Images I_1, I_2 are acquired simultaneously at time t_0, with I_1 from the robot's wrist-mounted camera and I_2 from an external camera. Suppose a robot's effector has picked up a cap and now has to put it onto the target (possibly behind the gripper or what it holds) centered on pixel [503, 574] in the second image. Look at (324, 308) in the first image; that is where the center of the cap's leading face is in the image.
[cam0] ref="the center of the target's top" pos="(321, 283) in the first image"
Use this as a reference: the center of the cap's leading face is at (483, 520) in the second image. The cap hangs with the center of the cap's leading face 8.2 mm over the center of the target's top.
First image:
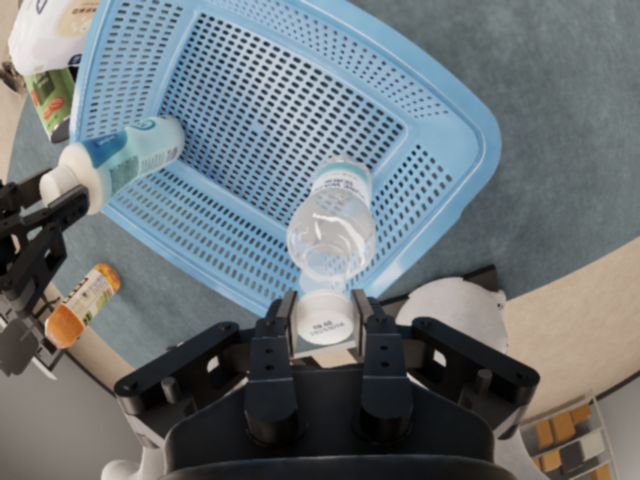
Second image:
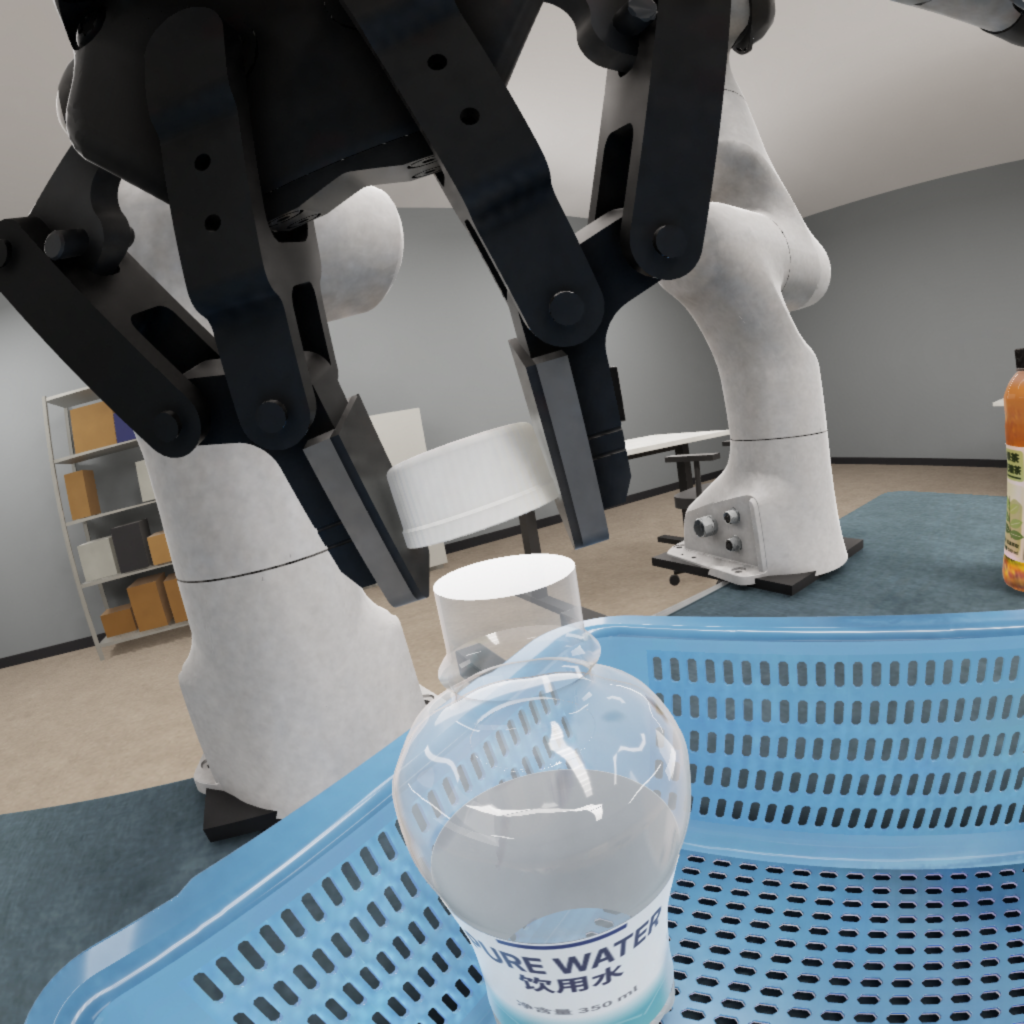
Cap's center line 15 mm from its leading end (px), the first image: (325, 330)
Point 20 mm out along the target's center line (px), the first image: (315, 310)
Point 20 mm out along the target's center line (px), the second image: (483, 459)
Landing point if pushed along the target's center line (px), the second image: (490, 561)
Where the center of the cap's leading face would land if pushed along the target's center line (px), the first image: (326, 297)
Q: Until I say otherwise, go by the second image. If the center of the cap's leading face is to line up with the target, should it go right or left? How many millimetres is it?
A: Right, 2 mm
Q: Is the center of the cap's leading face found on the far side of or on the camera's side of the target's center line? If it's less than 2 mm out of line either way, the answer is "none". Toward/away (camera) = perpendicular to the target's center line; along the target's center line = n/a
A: Far side
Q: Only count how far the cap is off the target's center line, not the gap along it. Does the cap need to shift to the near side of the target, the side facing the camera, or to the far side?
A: near
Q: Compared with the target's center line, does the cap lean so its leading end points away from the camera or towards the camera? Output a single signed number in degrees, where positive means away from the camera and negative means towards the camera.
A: -4
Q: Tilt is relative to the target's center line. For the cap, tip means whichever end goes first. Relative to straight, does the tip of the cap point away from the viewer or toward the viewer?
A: toward
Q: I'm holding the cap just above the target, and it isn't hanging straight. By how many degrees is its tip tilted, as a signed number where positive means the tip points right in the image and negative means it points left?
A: 9°
